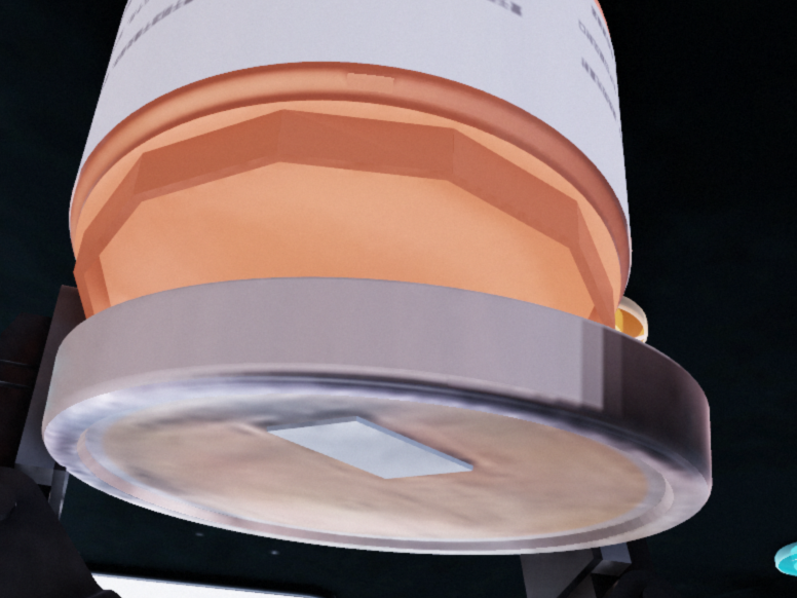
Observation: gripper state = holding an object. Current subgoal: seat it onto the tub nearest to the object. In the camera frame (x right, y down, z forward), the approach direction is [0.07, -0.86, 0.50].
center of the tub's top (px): (342, 340)
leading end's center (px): (377, 416)
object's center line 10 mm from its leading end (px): (371, 487)
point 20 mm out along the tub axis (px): (330, 461)
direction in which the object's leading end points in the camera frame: [0.09, -0.94, 0.34]
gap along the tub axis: 14.8 mm
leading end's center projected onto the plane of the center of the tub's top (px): (383, 327)
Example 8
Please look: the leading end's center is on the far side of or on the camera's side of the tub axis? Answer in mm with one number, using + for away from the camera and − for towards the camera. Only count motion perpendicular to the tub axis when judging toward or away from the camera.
-4.5
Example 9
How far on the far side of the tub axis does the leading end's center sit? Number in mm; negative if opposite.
-4.5
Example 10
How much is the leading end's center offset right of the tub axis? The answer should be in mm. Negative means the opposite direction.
5.9
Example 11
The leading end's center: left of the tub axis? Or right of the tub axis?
right
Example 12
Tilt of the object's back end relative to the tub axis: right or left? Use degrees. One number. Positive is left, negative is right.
1
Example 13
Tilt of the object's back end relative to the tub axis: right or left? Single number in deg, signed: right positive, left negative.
-1
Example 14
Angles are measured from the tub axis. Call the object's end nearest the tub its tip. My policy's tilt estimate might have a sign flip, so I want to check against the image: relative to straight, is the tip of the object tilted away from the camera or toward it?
The tip is tilted toward the camera.
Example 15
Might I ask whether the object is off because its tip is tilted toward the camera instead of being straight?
Yes
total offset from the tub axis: 7.4 mm
